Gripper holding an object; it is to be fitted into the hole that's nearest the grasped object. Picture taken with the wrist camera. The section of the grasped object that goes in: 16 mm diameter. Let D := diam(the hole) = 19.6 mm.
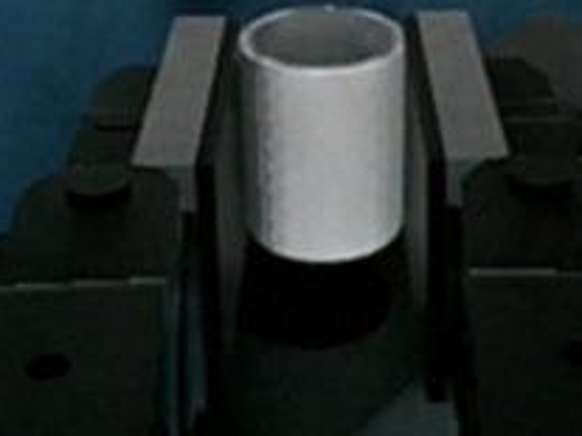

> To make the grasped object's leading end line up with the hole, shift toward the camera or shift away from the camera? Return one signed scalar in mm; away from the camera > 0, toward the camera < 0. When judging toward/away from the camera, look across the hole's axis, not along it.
3
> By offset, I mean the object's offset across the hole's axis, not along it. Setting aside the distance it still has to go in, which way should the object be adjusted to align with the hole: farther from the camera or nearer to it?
Farther
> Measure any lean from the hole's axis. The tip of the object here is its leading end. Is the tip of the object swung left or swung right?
It's swung right.
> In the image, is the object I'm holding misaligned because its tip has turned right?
Yes
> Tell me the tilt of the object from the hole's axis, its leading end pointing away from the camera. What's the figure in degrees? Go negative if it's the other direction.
-1.1
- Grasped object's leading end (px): [324, 222]
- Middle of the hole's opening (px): [299, 290]
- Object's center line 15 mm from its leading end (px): [323, 87]
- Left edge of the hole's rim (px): [206, 278]
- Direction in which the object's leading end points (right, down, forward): [0.01, 0.95, 0.32]
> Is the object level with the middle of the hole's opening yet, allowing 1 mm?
No
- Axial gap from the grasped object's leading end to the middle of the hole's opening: 10 mm
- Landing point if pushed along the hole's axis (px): [313, 308]
